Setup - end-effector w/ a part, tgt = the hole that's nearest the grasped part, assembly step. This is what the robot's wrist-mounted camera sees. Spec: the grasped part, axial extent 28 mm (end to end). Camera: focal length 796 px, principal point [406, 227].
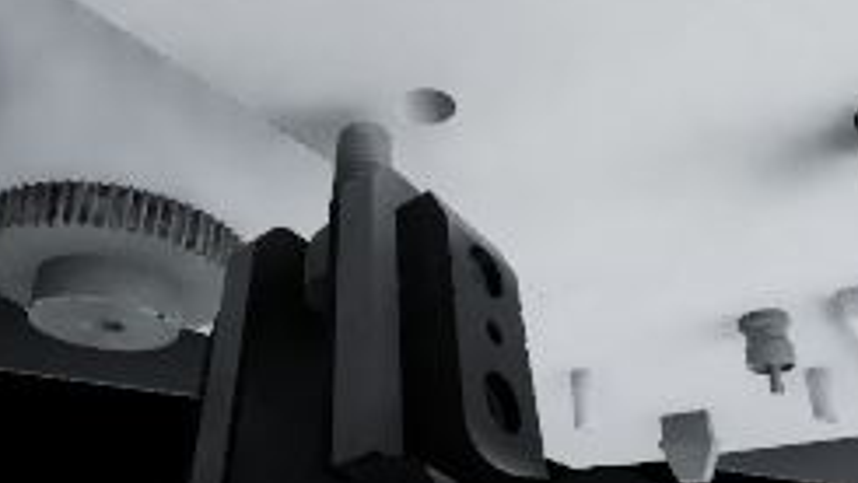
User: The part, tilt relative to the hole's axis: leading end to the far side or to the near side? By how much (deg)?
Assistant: Far side, 11 deg
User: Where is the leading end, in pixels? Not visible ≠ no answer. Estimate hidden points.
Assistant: [365, 141]
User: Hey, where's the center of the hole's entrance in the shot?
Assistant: [425, 108]
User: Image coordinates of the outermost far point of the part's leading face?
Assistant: [365, 159]
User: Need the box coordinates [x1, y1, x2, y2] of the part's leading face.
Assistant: [338, 121, 391, 159]
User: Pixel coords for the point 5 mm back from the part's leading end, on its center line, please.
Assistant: [362, 165]
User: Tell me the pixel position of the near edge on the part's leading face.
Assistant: [365, 121]
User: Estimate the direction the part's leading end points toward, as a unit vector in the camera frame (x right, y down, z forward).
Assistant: [0.03, -0.78, 0.63]
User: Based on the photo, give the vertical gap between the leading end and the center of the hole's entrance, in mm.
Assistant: 5.5 mm
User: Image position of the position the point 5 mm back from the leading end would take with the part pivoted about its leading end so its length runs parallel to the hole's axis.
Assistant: [363, 169]
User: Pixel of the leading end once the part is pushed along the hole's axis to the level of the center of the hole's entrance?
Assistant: [366, 110]
